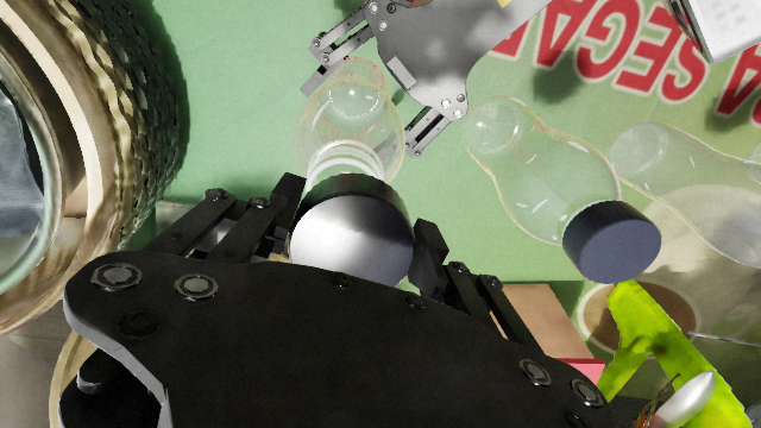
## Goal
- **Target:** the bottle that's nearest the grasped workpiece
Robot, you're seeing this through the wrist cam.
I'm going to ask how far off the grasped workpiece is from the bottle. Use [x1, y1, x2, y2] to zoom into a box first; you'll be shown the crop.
[250, 80, 480, 310]
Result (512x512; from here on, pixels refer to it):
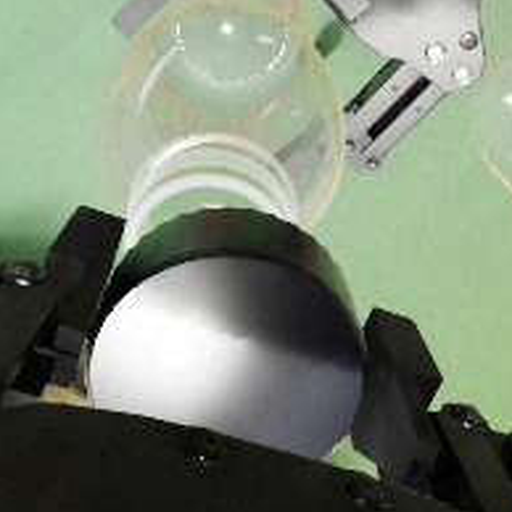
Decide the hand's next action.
Tilt the grasped workpiece's tail end 5° away from the camera, pivoting on its leading end. Move the grasped workpiece 4.4 mm left and 4.1 mm away from the camera. Then slide it straight on.
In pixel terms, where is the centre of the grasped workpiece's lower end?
(229, 326)
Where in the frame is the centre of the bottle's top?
(209, 257)
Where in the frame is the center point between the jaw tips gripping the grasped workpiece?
(237, 314)
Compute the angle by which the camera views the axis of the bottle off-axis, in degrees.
27
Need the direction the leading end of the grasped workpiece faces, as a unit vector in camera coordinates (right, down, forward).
[-0.06, -0.42, 0.91]
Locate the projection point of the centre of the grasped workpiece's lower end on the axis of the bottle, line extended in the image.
(200, 346)
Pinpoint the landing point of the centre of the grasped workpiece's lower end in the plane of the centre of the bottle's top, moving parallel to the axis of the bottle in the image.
(233, 239)
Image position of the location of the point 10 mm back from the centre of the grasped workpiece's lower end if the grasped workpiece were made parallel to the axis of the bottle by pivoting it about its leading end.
(227, 362)
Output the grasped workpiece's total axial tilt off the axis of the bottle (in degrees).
6
